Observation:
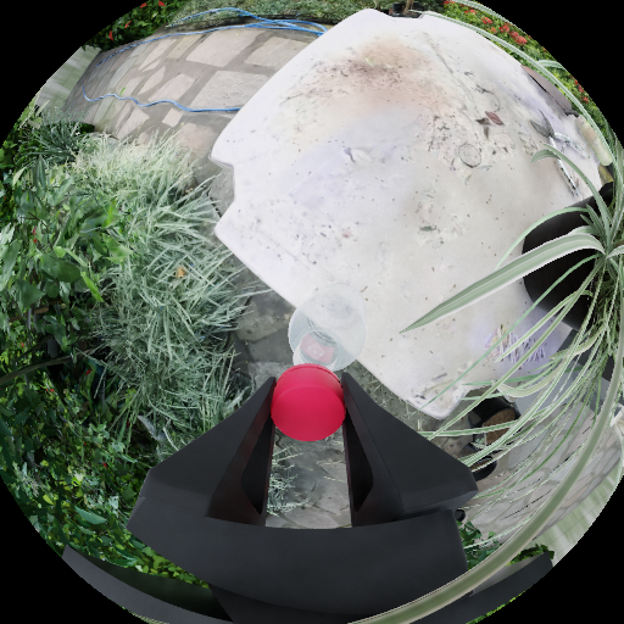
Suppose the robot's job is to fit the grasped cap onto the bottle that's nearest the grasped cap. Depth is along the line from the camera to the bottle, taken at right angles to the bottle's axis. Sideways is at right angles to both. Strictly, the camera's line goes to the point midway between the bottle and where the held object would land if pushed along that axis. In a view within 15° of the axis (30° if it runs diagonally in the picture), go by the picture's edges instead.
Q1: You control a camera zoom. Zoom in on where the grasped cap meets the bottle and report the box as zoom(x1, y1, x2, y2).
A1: zoom(250, 320, 380, 450)
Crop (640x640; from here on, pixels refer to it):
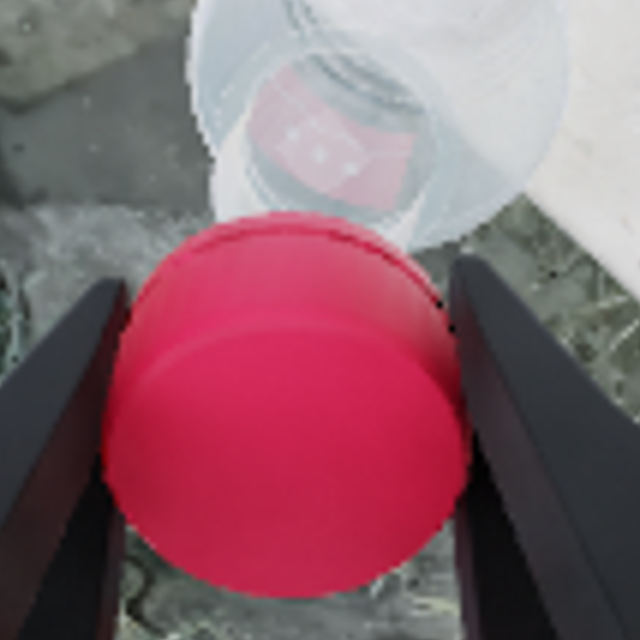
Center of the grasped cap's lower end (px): [289, 360]
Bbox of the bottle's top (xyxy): [212, 95, 419, 291]
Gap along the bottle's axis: 30 mm
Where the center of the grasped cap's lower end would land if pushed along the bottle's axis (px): [341, 233]
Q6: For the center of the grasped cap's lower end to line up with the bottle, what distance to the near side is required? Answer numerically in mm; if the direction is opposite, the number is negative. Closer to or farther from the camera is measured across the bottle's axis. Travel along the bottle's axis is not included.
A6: +3
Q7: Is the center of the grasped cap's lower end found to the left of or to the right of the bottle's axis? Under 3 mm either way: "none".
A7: Right
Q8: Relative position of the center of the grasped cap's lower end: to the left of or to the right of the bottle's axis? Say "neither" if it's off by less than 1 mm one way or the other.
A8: Right
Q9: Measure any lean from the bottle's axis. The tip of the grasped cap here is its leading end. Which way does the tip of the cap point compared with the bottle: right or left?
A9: Left
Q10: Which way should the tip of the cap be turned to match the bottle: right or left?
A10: Right
